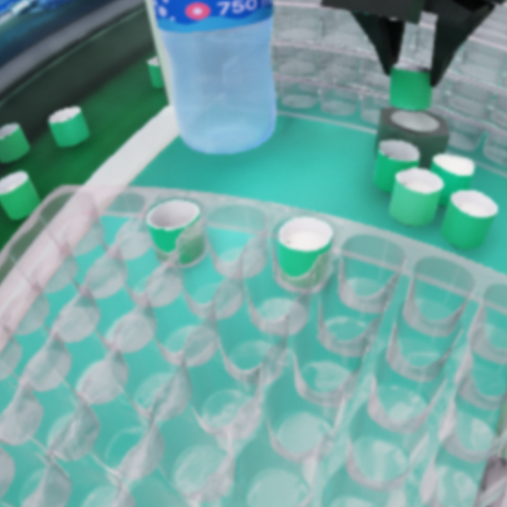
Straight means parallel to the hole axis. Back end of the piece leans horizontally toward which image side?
Left
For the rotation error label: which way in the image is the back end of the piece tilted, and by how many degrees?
Left, 5°
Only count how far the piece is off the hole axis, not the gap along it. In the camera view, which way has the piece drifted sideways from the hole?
To the left
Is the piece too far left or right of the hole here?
left
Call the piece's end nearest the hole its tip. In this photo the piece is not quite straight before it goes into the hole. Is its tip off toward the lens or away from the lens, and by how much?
Toward the lens, 13°
